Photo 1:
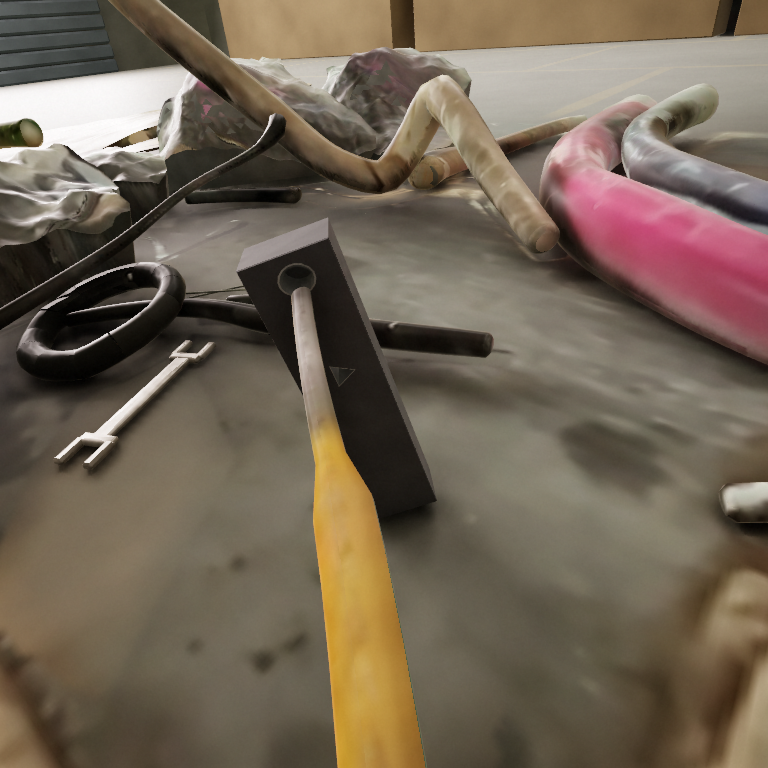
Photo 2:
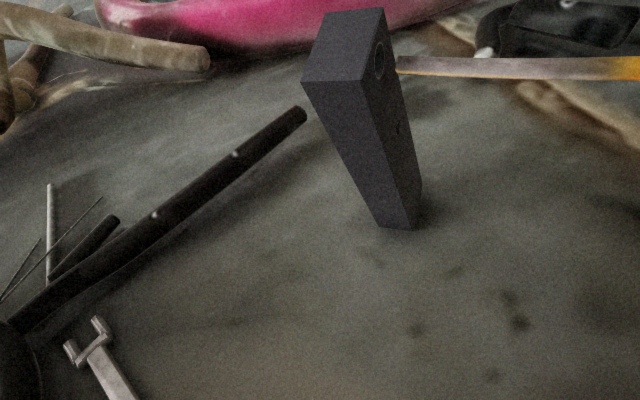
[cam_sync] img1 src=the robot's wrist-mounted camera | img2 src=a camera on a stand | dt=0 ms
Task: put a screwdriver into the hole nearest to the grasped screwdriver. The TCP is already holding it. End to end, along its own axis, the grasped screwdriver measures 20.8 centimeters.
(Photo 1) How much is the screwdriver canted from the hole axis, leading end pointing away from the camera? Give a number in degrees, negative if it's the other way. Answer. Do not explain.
-8
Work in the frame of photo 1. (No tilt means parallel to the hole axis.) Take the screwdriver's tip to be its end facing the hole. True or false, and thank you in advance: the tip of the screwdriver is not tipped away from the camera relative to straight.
True
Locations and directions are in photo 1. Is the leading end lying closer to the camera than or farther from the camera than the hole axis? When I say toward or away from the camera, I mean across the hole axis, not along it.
farther
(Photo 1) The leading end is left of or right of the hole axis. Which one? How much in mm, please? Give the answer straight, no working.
1.3 mm right
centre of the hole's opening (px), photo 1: [296, 280]
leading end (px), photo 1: [300, 292]
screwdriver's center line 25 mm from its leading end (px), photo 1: [310, 357]
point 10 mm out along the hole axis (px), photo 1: [294, 297]
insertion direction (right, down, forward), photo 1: [-0.09, -0.56, 0.82]
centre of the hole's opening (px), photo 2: [379, 60]
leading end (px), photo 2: [395, 64]
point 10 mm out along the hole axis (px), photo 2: [417, 58]
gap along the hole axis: 3.8 mm
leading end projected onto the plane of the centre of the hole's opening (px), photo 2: [381, 65]
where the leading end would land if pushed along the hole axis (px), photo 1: [301, 286]
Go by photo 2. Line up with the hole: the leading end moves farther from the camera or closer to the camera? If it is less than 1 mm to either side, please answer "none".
closer
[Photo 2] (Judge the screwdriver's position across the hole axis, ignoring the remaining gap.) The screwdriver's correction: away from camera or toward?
Toward the camera.
